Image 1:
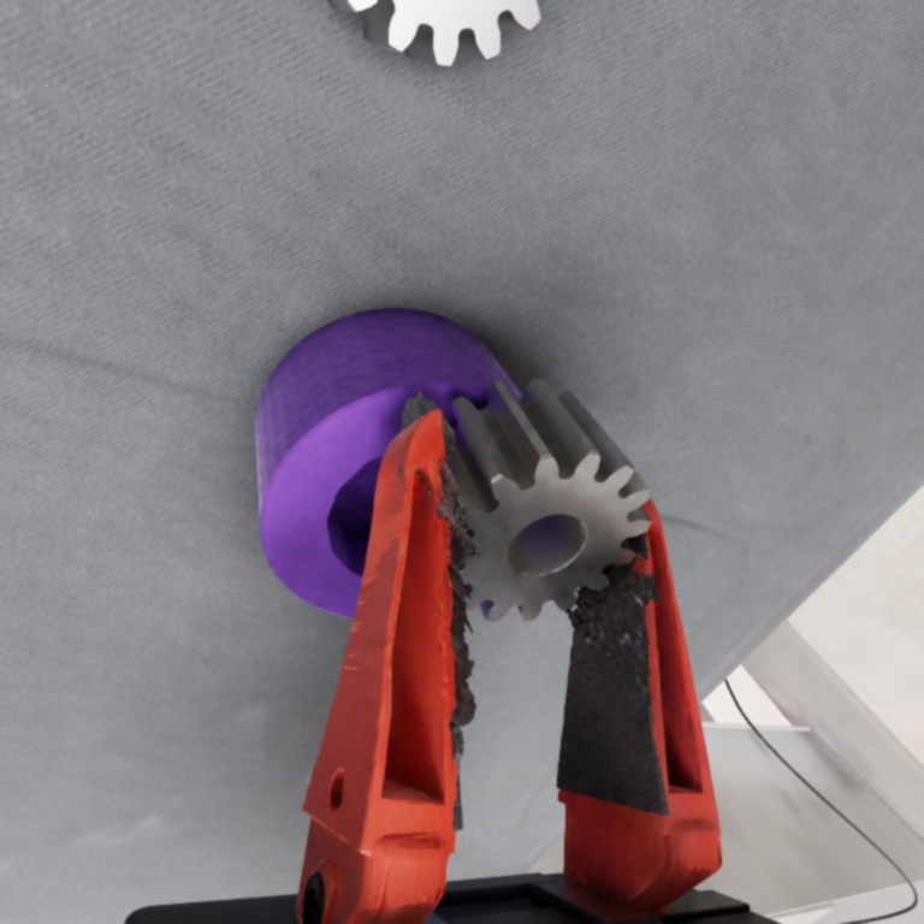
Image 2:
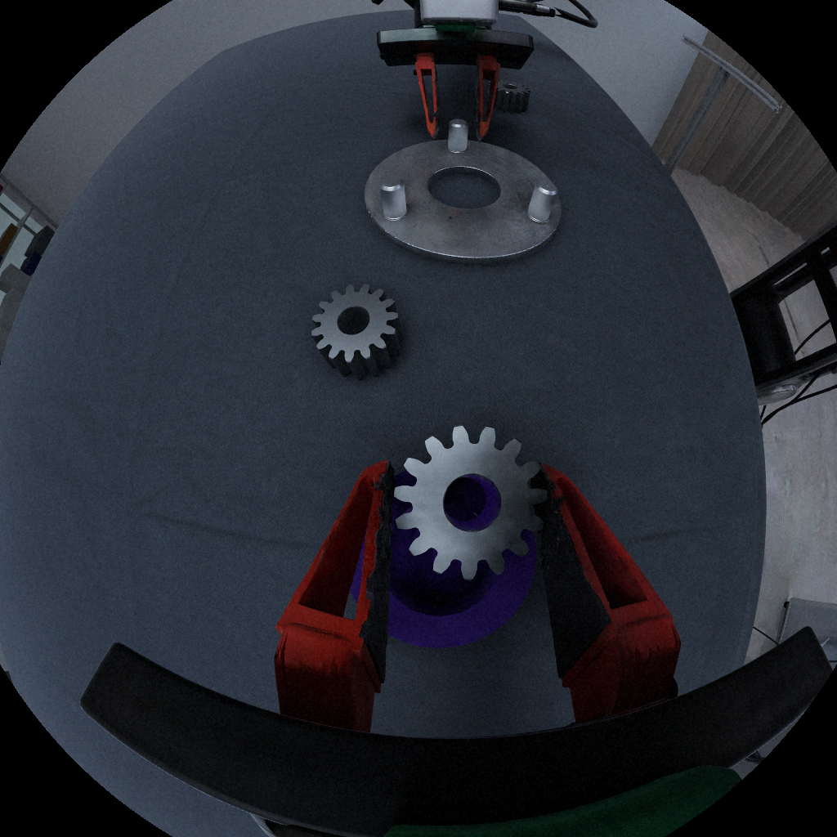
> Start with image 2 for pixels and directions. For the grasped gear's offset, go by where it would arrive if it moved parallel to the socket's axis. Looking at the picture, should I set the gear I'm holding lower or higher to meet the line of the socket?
lower
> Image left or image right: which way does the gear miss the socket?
Image right
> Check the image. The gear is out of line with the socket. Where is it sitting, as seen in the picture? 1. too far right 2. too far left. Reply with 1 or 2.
1
